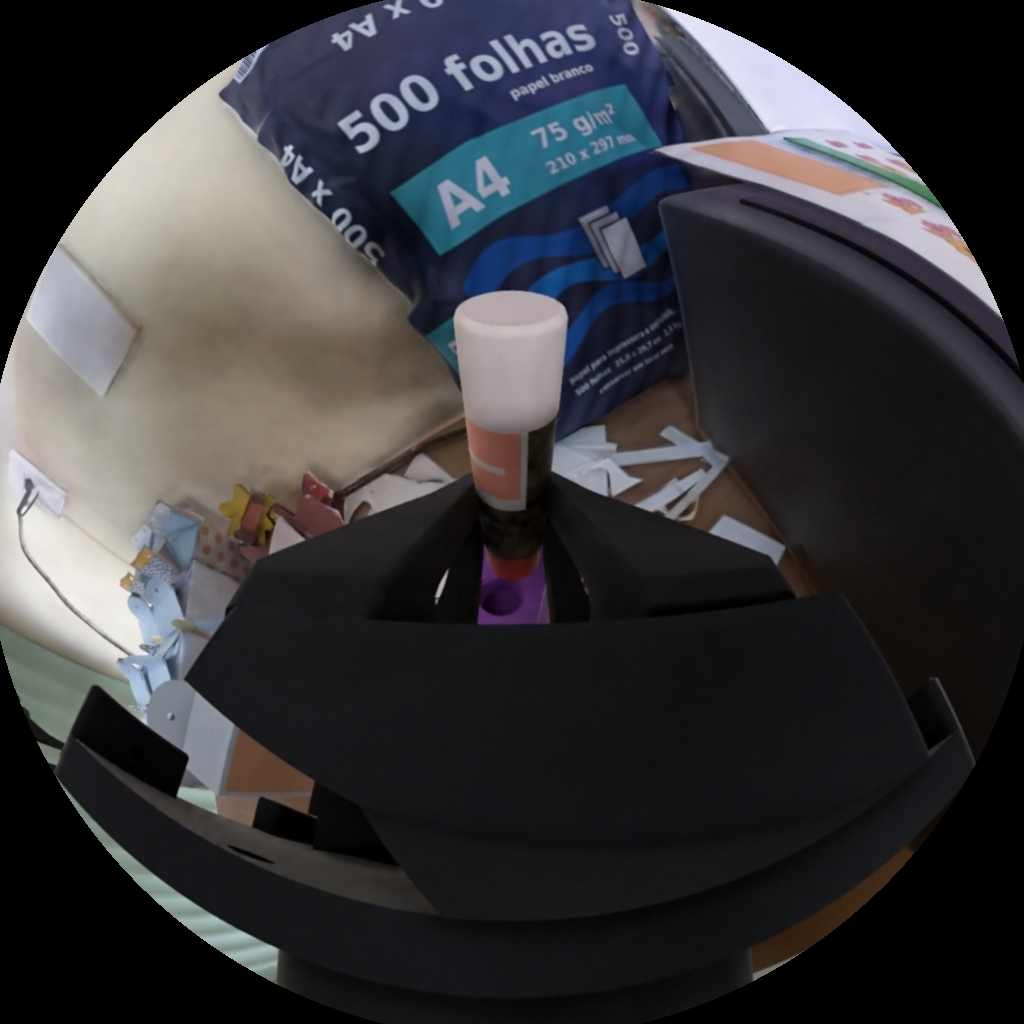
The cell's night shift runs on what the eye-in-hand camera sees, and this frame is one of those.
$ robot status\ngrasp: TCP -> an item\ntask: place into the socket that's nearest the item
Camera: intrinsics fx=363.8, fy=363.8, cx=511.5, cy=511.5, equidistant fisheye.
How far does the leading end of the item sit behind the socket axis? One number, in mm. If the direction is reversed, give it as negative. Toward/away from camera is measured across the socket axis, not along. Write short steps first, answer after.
Leading end at [513, 558], socket at [500, 593]
Gap along the axis ≈ 28.2 mm
Pushed straight in, it lands at [514, 587]
Its miss has a component of 4.1 px away from the viewer
Scale that way ≈ 2.37 px/mm
Offset = 4.1 / 2.37 = 1.7 mm
Final answer: 1.7

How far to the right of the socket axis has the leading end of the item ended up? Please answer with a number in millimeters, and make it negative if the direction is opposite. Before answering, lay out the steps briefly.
Leading end at [513, 558], socket at [500, 593]
Gap along the axis ≈ 28.2 mm
Pushed straight in, it lands at [514, 587]
Its miss has a component of 14.3 px to the right
Scale that way ≈ 2.53 px/mm
Offset = 14.3 / 2.53 = 5.7 mm
Final answer: 5.7

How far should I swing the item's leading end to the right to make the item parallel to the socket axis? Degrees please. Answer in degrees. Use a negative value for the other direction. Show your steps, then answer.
Leading end at [513, 558]
50 mm back along its center line: [512, 447]
If it were straight, that would be at [509, 458]
The difference has a component of 3.5 px to the right
At about 4.71 px/mm, that's 3.5 / 4.71 = 0.7 mm
Its back end leans asin(0.7 / 50) = 1° that way, so its leading end points to the left
Final answer: 1

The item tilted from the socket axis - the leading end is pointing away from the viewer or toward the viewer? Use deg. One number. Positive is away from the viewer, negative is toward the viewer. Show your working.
Leading end at [513, 558]
50 mm back along its center line: [512, 447]
If it were straight, that would be at [509, 458]
The difference has a component of 11.8 px away from the viewer
At about 3.54 px/mm, that's 11.8 / 3.54 = 3.3 mm
Its back end leans asin(3.3 / 50) = 4° that way, so its leading end points toward the viewer
Final answer: -4

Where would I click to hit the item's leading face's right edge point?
[538, 556]

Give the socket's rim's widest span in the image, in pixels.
47 px

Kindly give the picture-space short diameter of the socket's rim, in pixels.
44 px

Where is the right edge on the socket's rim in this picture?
[524, 591]

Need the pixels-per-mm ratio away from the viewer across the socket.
2.4

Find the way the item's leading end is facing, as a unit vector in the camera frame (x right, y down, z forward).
[0.01, 0.58, 0.81]

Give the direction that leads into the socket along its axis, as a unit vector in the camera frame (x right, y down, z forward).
[0.02, 0.53, 0.85]

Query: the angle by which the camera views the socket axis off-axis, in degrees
19°

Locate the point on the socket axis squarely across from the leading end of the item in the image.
[496, 564]
